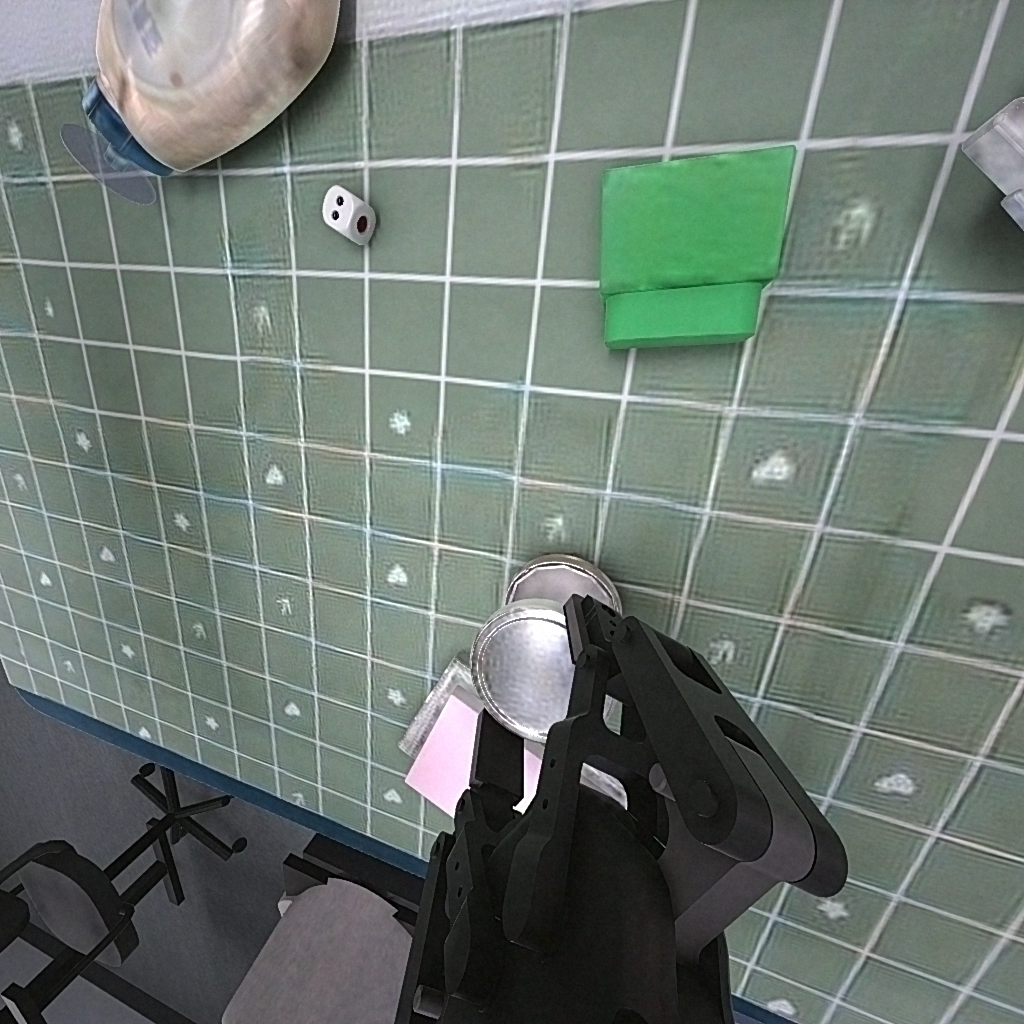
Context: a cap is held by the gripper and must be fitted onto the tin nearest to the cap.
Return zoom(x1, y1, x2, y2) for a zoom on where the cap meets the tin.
zoom(440, 530, 710, 800)
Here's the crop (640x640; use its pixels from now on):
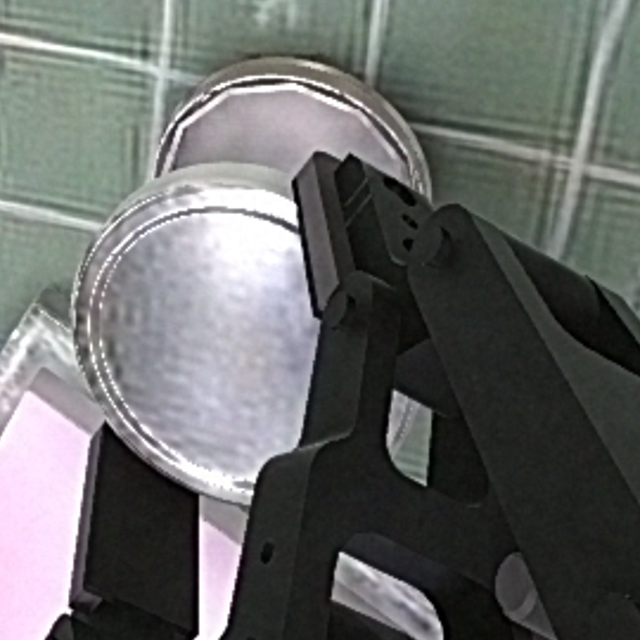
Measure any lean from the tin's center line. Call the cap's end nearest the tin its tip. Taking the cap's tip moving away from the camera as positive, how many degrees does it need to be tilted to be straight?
-4°
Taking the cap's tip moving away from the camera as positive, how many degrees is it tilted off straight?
4°
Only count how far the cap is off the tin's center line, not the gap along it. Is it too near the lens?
No
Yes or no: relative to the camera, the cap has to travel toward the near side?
Yes
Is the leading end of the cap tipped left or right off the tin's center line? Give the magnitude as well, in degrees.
right, 1 degree
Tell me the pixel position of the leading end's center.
(245, 324)
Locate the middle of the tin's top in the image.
(283, 203)
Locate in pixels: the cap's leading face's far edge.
(199, 461)
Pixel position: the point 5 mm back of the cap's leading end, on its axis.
(240, 339)
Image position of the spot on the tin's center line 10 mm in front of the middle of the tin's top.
(275, 226)
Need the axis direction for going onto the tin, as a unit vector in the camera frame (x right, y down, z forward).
[0.28, -0.25, 0.93]
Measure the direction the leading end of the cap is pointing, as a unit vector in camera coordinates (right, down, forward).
[0.29, -0.18, 0.94]
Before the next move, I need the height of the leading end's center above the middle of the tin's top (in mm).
39.5 mm
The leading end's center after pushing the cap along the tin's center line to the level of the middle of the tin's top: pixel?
(280, 219)
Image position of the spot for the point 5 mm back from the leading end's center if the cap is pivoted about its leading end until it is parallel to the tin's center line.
(240, 341)
